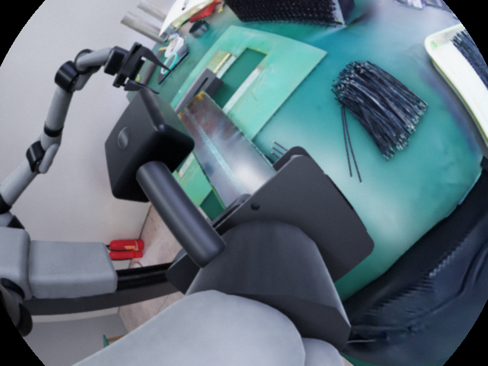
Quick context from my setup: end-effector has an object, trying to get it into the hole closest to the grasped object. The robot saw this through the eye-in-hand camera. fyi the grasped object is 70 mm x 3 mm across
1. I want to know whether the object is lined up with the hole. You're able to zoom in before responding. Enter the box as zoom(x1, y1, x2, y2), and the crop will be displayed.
zoom(130, 30, 300, 200)
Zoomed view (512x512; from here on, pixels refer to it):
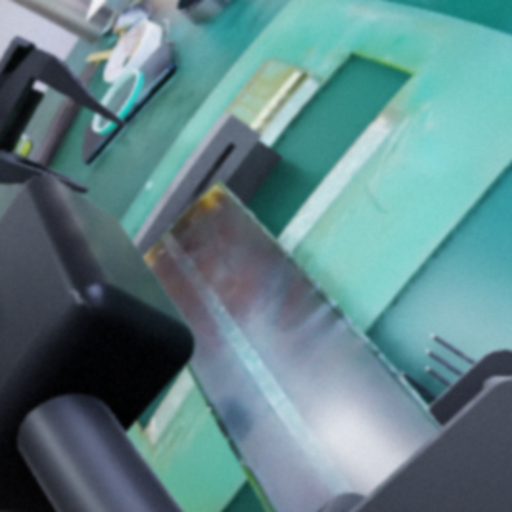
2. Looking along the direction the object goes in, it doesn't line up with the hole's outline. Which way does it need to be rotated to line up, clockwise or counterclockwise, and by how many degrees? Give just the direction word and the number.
counterclockwise 10
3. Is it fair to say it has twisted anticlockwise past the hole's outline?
No
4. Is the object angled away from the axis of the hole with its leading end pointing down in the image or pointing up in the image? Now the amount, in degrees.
16° up
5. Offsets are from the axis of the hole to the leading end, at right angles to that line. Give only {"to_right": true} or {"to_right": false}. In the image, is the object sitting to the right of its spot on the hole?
{"to_right": false}
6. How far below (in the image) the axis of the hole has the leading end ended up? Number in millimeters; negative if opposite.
16
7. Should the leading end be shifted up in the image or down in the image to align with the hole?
up
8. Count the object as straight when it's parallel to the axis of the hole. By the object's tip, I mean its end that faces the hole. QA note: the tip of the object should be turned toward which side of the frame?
Right
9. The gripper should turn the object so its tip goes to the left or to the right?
So the tip goes to the right.
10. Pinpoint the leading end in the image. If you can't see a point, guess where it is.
[176, 224]
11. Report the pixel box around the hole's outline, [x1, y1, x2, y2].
[158, 142, 236, 245]
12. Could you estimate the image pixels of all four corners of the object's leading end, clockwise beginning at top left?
[218, 179], [221, 182], [137, 269], [133, 266]
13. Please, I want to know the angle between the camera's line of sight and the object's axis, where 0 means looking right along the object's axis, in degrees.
31
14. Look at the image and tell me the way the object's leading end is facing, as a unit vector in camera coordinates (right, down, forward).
[-0.50, -0.71, 0.49]
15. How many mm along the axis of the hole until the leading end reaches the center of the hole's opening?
Can't tell exactly when looking along the axis: about 0 to 11 mm. A look from the side would settle it.
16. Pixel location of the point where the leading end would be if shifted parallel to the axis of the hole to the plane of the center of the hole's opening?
[176, 224]
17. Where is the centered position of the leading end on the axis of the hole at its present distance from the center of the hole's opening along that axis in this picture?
[196, 194]
